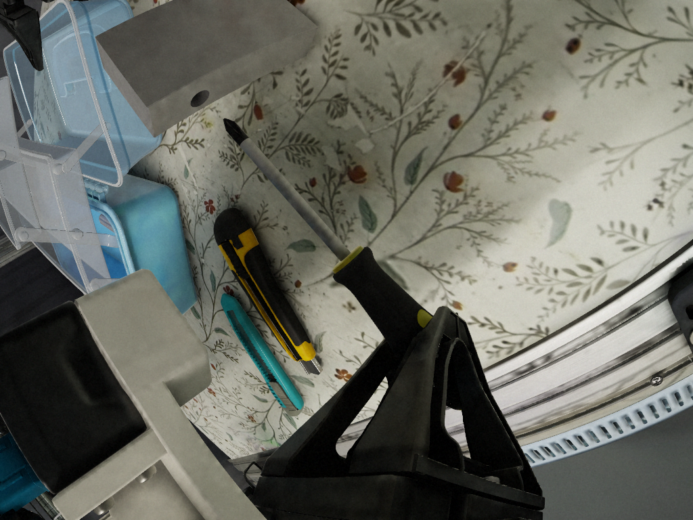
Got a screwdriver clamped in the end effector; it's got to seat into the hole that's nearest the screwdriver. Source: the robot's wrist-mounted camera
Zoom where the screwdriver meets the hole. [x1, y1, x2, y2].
[150, 30, 280, 160]
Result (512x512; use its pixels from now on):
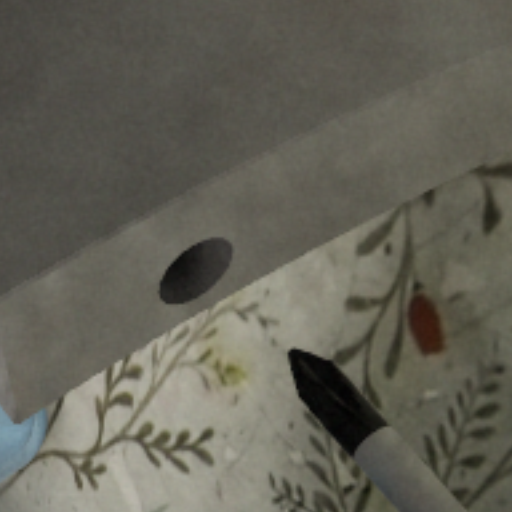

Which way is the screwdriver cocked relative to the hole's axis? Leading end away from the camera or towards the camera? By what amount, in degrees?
1° towards

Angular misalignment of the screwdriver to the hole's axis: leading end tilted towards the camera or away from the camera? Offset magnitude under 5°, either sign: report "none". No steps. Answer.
none

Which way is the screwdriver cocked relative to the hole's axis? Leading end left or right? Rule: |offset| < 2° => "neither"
neither

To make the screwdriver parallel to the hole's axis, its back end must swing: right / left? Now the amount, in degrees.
0°

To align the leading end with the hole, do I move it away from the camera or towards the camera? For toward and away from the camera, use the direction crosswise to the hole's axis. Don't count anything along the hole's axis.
away
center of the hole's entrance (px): (196, 271)
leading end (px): (291, 351)
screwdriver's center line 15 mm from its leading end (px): (375, 446)
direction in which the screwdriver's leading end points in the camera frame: [-0.66, -0.75, -0.07]
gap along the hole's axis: 23.6 mm
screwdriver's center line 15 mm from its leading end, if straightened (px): (374, 445)
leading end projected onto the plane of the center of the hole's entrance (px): (174, 218)
